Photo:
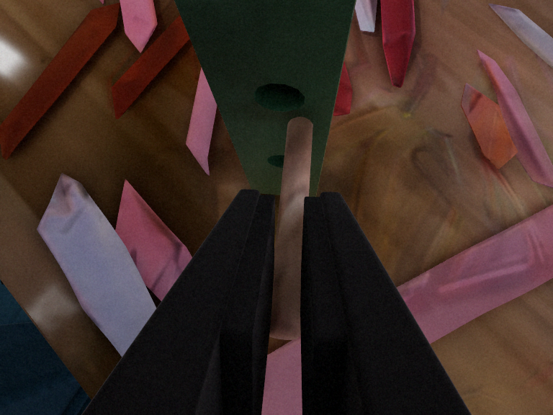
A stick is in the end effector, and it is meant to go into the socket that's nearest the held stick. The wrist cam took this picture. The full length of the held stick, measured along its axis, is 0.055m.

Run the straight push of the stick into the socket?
No. Tilt the stick's rear end 15 degrees away from the camera, pivoting on its leading end. Shift the stick 6.2 mm left and 7.8 mm toward the camera. Then push it straight in.
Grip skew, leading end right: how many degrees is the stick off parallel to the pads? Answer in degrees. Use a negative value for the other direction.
3
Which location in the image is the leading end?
(300, 124)
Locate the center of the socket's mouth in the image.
(279, 98)
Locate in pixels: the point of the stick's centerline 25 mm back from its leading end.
(293, 204)
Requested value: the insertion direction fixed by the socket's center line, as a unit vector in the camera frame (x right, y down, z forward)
[0.11, -0.97, 0.23]
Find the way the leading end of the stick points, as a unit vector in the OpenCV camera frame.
[0.09, -0.87, 0.49]
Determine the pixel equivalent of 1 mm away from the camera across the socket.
2.1
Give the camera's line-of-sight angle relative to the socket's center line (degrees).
60
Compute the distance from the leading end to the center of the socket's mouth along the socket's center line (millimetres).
2.4
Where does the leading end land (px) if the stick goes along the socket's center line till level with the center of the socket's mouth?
(301, 116)
